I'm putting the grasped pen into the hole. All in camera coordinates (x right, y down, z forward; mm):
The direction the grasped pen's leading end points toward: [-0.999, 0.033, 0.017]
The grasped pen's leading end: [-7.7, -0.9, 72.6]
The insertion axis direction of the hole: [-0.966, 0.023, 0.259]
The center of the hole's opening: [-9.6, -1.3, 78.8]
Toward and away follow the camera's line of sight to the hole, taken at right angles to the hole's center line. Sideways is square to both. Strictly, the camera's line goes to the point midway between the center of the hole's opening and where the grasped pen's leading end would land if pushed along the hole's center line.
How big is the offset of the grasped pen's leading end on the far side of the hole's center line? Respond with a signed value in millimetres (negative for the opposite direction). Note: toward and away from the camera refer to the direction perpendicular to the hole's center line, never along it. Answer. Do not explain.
-5.5
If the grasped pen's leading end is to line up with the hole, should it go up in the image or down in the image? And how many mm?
Up, 0.4 mm
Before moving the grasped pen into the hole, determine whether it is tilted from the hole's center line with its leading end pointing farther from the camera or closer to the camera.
Closer
